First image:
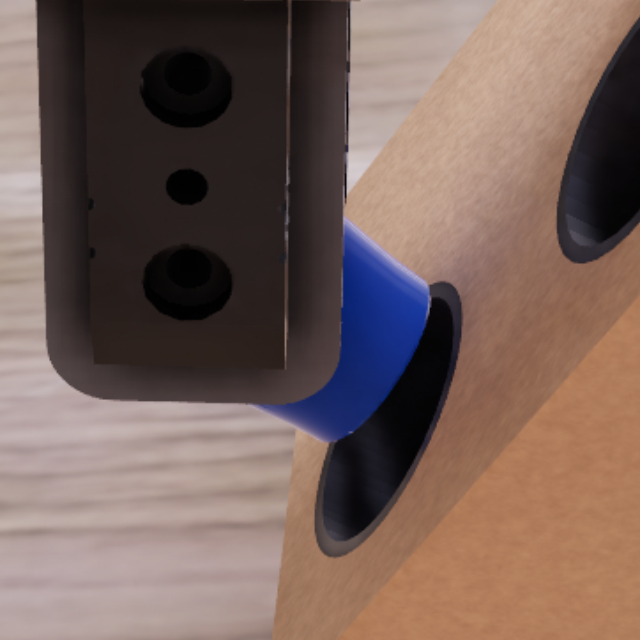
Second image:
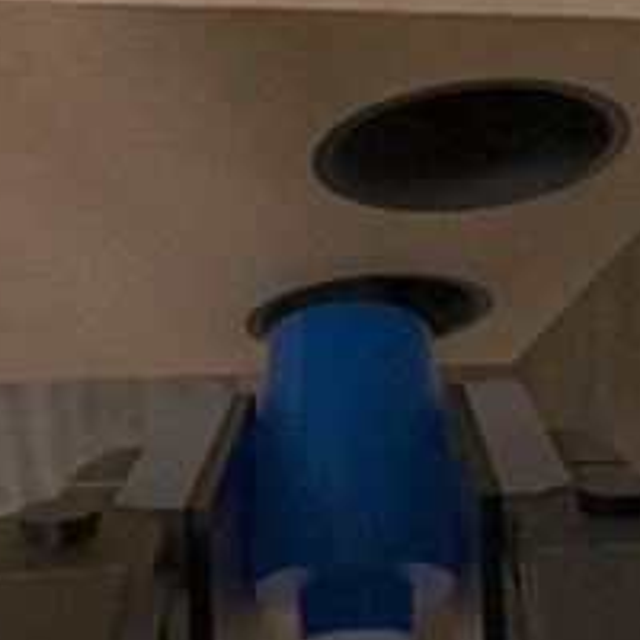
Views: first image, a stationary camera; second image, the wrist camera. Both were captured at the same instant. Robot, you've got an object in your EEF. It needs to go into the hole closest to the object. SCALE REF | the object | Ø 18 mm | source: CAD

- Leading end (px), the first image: (375, 362)
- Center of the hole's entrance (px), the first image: (386, 418)
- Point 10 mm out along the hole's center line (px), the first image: (276, 370)
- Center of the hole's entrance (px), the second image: (370, 316)
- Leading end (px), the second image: (349, 335)
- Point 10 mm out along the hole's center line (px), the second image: (380, 418)
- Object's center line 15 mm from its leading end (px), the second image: (353, 491)
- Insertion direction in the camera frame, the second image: [-0.11, -0.91, 0.40]
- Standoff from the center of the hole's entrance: 2.7 mm
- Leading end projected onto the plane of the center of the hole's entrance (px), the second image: (347, 308)
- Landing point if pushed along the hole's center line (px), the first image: (404, 375)
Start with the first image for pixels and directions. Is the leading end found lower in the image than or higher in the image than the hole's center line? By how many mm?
3.7 mm higher
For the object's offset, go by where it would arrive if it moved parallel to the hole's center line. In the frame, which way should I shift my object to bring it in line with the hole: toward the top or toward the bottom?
bottom
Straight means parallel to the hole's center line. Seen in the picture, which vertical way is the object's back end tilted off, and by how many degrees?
Up, 8°
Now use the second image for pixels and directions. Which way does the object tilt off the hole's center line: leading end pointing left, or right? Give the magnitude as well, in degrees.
3° right
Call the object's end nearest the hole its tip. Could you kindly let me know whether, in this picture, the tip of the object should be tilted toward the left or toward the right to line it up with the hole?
The tip should be tilted toward the left.
